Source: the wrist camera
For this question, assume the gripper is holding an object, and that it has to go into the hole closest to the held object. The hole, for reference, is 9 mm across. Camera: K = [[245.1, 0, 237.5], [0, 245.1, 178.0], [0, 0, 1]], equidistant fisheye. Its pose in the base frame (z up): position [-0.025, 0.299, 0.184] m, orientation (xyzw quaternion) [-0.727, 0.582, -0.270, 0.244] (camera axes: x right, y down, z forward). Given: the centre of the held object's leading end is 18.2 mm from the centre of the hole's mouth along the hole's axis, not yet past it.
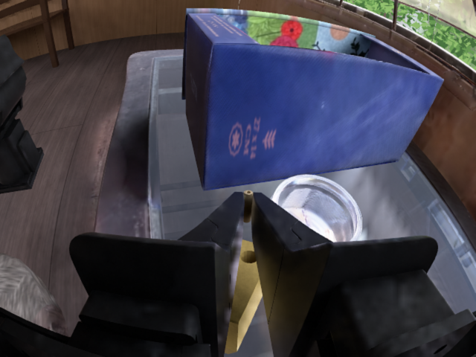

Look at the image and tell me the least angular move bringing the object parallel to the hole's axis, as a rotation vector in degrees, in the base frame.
[-1, 1, 0]
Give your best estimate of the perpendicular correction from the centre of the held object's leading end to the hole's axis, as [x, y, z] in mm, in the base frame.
[-5.1, -2.8, 2.3]
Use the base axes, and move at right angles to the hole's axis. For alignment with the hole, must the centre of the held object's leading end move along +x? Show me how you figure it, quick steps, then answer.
Move right ≈ 2.5 mm, along [0.10, -0.99, 0.11]
Move to the far side ≈ -5.7 mm, along [0.93, 0.06, -0.35]
x: 2.5 × 0.1 + -5.7 × 0.93 = -5.1 mm
Final answer: No
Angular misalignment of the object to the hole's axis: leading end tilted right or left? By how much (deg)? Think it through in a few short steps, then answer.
Leading end at [246, 220]
10 mm back along its center line: [247, 202]
If it were straight, that would be at [247, 202]
The difference has a component of 0.3 px right
At about 2.23 px/mm, that's 0.3 / 2.23 = 0.1 mm
Its tail end leans asin(0.1 / 10) = 1° that way, so its leading end points left
Final answer: 1° left
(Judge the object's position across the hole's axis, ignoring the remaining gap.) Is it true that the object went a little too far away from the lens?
Yes
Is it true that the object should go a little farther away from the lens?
No
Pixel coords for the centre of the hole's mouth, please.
[249, 256]
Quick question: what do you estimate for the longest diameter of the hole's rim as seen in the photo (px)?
18
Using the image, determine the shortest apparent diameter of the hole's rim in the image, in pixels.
13
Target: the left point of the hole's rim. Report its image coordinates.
[240, 256]
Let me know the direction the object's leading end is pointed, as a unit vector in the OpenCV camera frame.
[-0.04, 0.89, 0.46]
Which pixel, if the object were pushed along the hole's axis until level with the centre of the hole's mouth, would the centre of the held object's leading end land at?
[244, 248]
